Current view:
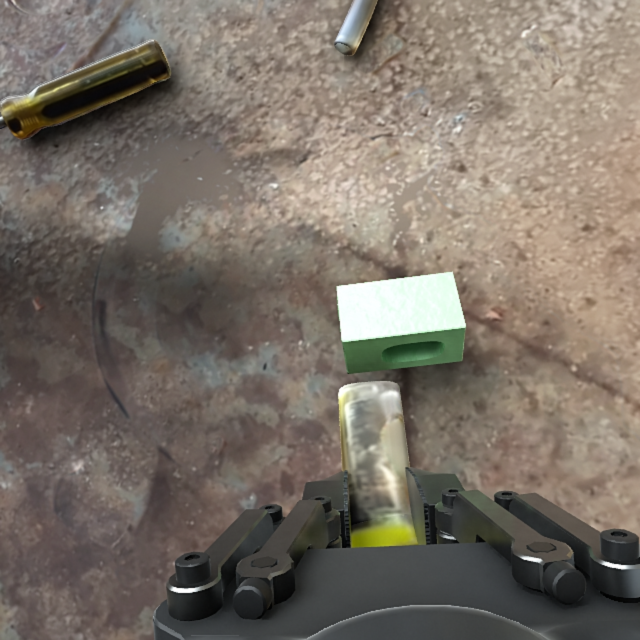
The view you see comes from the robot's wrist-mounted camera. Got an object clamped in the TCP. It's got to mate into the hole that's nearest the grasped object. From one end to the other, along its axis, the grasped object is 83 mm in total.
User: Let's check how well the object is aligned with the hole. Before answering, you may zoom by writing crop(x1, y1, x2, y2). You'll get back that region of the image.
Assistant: crop(230, 280, 530, 580)
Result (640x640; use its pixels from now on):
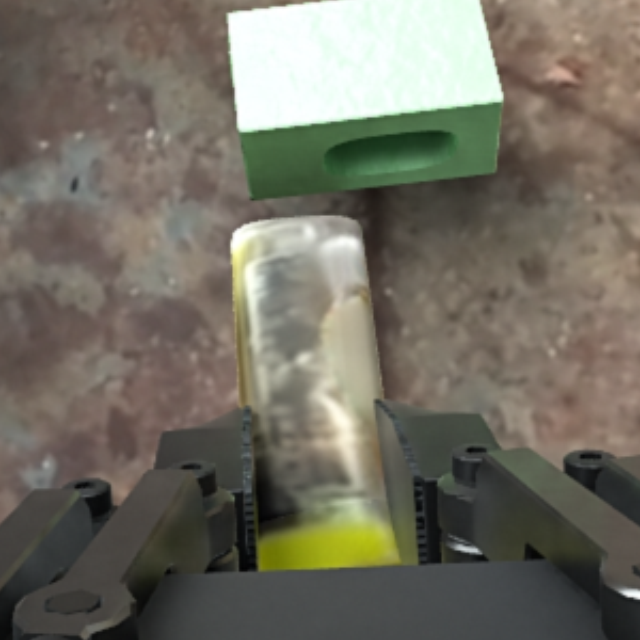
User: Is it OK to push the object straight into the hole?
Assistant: Not yet. Swing the object's rear end 7° away from the camera, pivoting on its leading end. Move the object 20 mm right and 5 mm towards the camera. Then push it straight in.
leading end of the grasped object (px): x=294, y=232
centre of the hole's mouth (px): x=390, y=153
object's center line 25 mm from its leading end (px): x=306, y=346
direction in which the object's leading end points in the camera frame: [-0.03, -0.72, 0.69]
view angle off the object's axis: 53°
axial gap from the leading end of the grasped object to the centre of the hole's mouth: 11 mm
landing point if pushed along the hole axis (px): x=288, y=183
